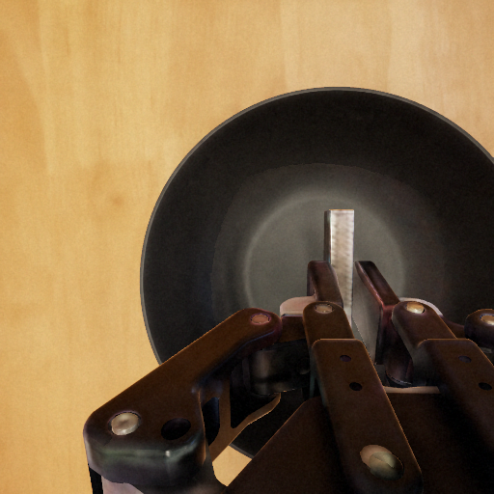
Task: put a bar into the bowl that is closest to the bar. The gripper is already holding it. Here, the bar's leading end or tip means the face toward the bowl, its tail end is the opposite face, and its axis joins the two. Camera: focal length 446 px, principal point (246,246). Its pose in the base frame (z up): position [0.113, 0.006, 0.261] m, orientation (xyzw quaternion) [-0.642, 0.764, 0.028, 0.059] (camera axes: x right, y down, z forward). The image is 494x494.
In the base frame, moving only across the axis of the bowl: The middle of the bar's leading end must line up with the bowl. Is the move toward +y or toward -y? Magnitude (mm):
1.3 mm +y

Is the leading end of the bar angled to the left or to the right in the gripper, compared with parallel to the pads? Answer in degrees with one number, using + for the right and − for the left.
-1

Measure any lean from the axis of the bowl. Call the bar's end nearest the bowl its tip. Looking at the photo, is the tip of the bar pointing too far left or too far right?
It's pointing too far left.

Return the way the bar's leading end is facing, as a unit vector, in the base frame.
[0.11, 0.11, -0.99]

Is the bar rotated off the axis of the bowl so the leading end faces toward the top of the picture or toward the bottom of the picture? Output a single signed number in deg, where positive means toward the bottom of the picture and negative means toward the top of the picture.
-5

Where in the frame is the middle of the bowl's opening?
(329,280)

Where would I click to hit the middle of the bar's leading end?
(334,281)

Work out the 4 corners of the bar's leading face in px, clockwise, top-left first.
(323,210), (346,210), (344,351), (322,351)

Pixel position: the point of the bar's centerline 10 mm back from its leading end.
(339,285)

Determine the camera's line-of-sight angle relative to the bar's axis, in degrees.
13

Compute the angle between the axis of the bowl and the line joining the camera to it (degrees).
4

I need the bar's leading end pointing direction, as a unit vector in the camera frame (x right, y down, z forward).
[0.00, -0.05, 1.00]

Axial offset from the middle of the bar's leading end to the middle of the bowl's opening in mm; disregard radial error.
Unclear when looking along the axis: probably 7 to 28 mm. A look from the side would settle it.

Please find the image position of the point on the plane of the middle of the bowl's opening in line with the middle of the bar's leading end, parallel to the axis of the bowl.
(332,280)

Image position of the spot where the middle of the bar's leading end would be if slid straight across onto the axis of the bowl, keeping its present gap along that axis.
(331,281)

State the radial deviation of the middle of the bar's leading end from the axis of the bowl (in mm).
1.3
